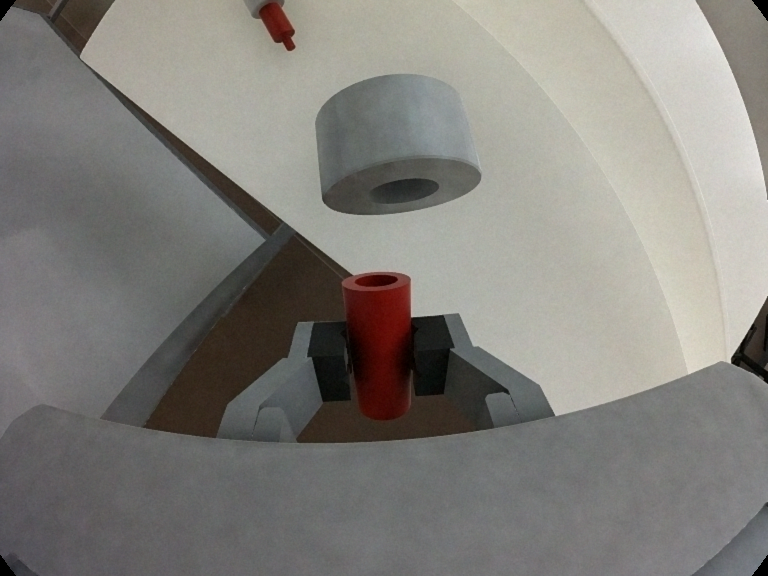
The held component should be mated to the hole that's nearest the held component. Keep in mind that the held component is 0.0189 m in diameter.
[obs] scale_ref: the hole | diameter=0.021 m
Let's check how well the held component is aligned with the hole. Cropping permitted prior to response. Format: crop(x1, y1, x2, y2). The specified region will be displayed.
crop(150, 130, 560, 540)
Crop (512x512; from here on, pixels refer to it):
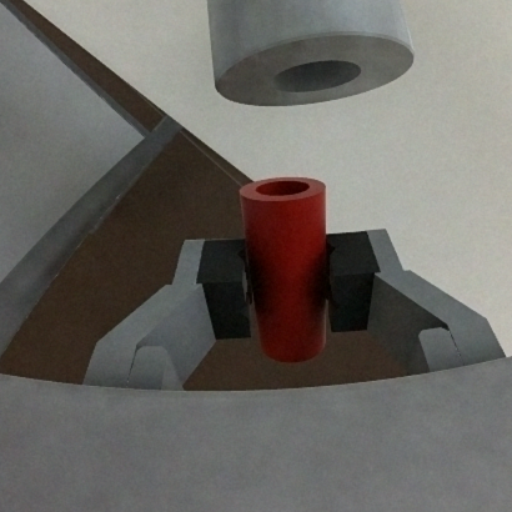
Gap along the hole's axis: 24 mm
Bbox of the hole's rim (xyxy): [271, 60, 360, 92]
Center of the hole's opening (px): [316, 77]
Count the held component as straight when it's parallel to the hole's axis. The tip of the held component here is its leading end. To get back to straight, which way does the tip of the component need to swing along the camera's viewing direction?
Away from the camera
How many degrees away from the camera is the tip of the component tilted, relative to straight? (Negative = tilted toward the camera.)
-19°
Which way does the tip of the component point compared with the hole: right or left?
Right
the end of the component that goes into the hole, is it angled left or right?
right
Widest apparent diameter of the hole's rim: 91 px
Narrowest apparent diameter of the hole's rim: 29 px
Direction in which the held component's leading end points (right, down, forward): [-0.05, -0.95, -0.29]
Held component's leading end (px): [282, 187]
